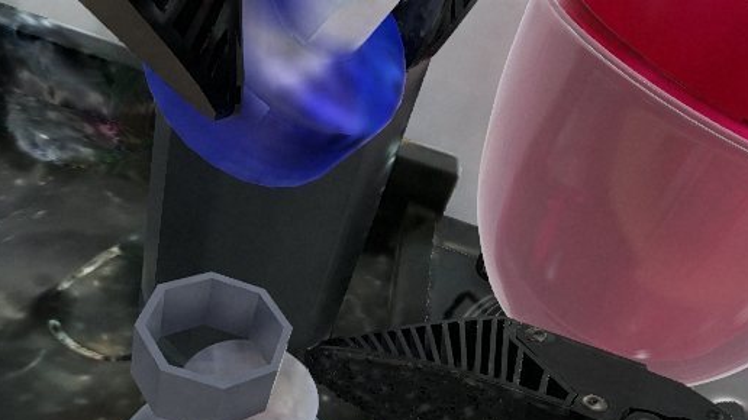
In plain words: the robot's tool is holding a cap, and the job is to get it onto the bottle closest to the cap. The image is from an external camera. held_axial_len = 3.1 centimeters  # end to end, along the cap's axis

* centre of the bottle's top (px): (217, 326)
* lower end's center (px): (253, 84)
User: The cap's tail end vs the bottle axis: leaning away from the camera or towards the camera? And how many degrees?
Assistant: 22.6° towards
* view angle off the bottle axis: 41.5°
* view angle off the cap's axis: 41.7°
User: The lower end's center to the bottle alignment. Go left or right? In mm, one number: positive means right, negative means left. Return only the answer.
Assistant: 2
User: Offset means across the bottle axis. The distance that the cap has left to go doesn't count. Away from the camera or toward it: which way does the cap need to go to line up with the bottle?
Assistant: toward
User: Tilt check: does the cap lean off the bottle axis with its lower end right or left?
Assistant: left
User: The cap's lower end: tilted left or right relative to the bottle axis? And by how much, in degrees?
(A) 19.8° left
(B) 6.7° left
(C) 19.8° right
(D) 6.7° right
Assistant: A
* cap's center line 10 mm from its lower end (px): (289, 43)
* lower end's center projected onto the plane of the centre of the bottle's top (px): (216, 281)
